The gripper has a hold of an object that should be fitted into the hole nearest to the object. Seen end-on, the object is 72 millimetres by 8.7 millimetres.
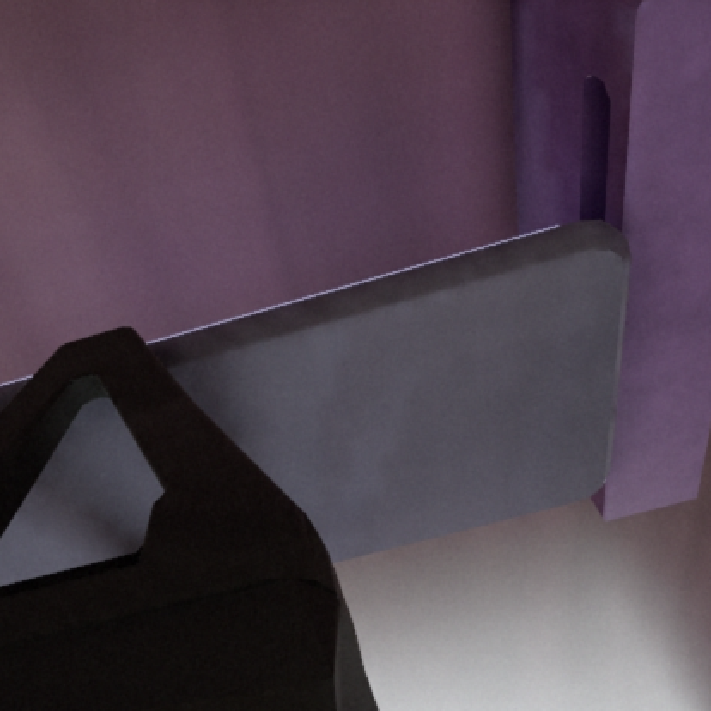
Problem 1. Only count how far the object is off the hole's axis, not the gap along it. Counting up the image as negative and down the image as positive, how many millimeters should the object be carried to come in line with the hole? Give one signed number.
-22 mm
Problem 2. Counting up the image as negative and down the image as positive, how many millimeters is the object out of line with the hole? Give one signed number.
+22 mm
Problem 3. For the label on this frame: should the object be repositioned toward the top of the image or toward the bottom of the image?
Top
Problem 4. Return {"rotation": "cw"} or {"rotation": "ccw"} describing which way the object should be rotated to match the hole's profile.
{"rotation": "ccw"}
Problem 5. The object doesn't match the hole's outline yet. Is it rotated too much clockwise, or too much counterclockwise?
It's rotated too much clockwise.
